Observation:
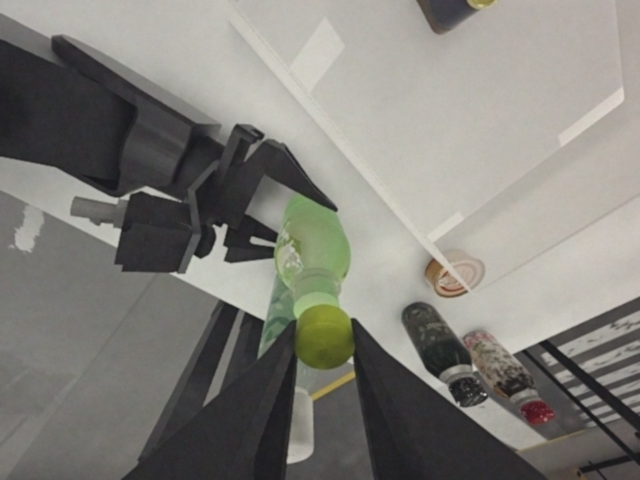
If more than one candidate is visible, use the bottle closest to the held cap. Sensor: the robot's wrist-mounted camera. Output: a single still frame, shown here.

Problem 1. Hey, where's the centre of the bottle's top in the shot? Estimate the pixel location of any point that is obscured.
x=316, y=309
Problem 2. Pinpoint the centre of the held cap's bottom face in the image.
x=323, y=327
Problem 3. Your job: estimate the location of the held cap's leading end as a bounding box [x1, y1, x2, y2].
[296, 304, 351, 348]
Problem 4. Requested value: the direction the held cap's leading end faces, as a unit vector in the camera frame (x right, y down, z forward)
[0.01, -0.33, 0.95]
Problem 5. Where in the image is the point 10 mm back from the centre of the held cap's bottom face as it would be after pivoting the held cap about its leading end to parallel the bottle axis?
x=325, y=344
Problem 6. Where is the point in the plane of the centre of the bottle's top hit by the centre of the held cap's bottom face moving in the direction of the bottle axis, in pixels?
x=323, y=318
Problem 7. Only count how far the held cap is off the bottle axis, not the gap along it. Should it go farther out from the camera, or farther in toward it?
Farther in toward the camera, 8 mm.
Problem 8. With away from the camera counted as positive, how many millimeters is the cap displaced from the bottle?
8 mm
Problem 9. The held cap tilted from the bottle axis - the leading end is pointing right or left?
Right
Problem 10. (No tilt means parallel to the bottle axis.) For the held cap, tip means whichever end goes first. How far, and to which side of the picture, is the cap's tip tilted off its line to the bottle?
4° to the right
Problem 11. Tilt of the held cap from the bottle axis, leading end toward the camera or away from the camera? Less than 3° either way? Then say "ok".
Away
